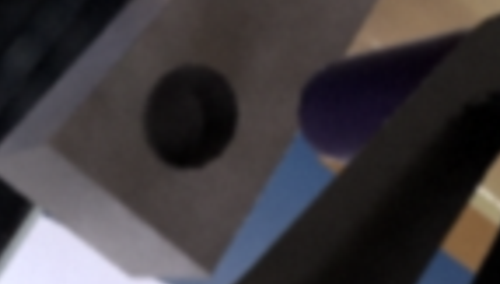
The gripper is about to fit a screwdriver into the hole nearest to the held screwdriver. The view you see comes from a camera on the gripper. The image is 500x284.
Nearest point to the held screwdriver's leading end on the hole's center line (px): (304, 84)
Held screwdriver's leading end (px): (328, 113)
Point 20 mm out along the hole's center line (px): (261, 96)

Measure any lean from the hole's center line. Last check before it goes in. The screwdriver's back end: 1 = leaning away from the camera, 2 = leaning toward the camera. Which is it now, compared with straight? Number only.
1

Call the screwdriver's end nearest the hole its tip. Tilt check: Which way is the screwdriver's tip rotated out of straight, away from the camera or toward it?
The tip is rotated 6° toward the camera.
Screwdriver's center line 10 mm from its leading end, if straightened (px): (375, 102)
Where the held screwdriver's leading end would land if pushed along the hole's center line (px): (213, 139)
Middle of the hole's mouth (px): (192, 115)

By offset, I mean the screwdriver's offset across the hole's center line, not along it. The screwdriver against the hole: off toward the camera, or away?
away
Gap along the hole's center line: 31 mm
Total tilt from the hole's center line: 6 deg
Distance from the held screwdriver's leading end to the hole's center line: 5 mm
